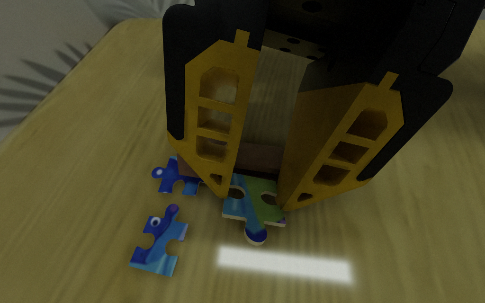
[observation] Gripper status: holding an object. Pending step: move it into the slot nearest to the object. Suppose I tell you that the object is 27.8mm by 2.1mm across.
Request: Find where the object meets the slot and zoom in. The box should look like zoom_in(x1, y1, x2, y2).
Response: zoom_in(210, 150, 320, 260)
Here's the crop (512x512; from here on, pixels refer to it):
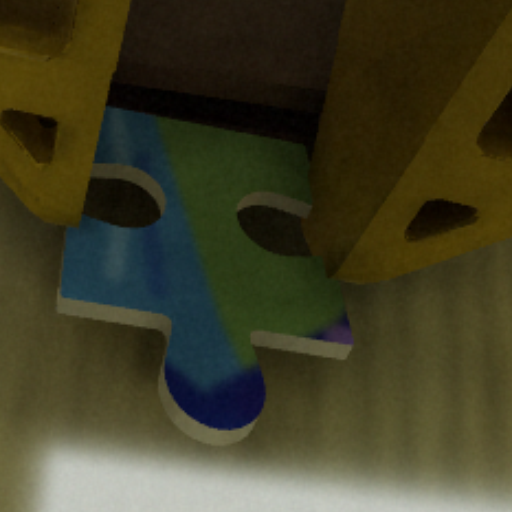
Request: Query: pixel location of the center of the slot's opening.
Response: (202, 108)
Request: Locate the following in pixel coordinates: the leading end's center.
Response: (192, 129)
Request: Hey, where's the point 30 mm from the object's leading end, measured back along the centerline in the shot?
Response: (208, 336)
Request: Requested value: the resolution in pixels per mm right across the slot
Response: 8.0
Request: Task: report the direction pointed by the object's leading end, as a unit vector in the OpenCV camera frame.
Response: [-0.01, -0.50, 0.87]
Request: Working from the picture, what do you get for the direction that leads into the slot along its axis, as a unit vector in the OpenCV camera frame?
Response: [0.20, -0.43, 0.88]
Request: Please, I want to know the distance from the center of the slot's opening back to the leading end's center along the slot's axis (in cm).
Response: 0.48 cm
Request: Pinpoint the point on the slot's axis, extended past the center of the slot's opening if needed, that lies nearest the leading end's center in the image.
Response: (196, 129)
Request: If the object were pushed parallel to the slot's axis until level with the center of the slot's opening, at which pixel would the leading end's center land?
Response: (198, 108)
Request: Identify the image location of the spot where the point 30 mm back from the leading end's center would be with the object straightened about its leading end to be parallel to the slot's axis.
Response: (140, 316)
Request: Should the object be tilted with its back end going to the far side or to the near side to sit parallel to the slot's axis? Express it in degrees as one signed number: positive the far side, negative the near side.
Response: -1
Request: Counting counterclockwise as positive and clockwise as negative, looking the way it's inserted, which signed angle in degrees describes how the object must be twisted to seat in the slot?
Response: 11°
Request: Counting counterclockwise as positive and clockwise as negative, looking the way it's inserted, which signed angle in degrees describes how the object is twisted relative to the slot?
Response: -11°
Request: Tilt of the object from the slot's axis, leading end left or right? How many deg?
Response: left, 12°
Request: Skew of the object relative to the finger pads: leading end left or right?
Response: left
